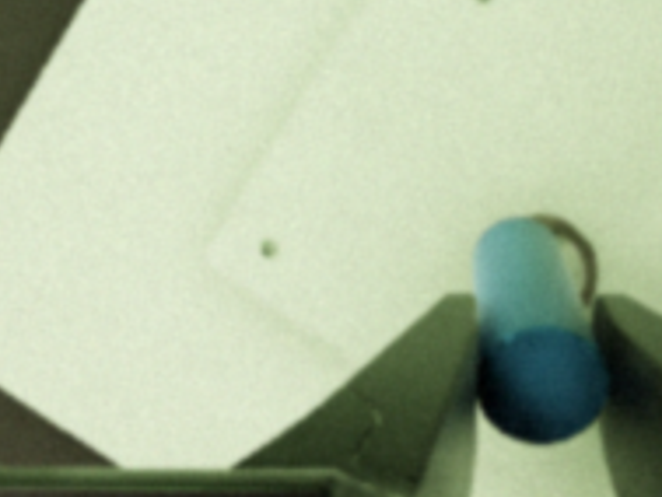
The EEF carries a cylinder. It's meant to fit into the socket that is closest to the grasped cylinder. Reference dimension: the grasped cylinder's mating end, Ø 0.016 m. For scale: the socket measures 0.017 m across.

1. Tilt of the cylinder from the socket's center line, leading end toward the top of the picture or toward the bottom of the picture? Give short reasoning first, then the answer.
Leading end at [517, 259]
30 mm back along its center line: [530, 324]
If it were straight, that would be at [525, 276]
The difference has a component of 49.3 px toward the bottom of the picture
At about 7.01 px/mm, that's 49.3 / 7.01 = 7.0 mm
Its back end leans asin(7.0 / 30) = 13° that way, so its leading end points toward the top of the picture
Answer: Up

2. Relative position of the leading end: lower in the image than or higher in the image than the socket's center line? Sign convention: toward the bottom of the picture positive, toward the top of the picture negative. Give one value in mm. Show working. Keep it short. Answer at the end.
Leading end at [517, 259], socket at [539, 275]
Gap along the axis ≈ 6.1 mm
Pushed straight in, it lands at [515, 257]
Its miss has a component of 18.0 px toward the top of the picture
Scale that way ≈ 5.36 px/mm
Offset = 18.0 / 5.36 = 3.4 mm
Answer: -3.4
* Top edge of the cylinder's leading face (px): [518, 216]
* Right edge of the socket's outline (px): [585, 275]
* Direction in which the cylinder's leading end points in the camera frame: [0.02, -0.32, 0.95]
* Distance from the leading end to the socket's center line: 5.5 mm
